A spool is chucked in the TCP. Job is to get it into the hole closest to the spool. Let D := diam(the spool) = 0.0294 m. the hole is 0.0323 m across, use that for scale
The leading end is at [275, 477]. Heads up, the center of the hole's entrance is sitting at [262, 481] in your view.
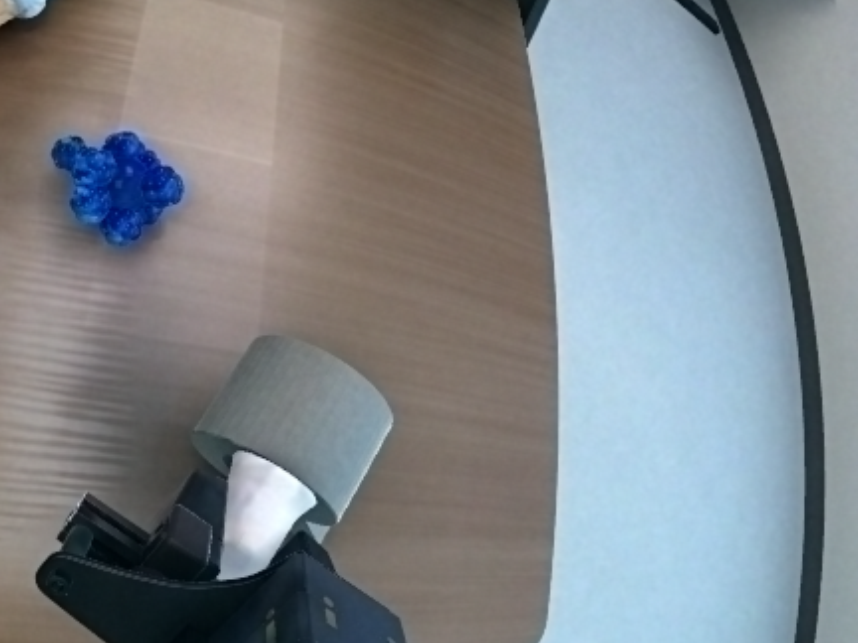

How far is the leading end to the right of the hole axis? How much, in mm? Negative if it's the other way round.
2.9

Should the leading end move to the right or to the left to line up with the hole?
left

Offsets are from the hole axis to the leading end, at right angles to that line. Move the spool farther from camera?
Yes

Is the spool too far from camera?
No

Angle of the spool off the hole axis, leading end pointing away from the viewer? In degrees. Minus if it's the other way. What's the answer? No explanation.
-0.9

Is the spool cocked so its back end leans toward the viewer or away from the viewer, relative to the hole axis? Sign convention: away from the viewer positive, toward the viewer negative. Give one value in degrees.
0.9

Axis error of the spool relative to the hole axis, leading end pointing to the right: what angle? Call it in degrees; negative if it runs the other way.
0.5
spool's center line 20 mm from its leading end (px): [241, 532]
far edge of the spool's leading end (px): [270, 485]
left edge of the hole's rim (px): [222, 457]
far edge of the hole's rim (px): [257, 489]
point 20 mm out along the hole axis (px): [232, 531]
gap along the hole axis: 1.5 mm
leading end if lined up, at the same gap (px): [260, 485]
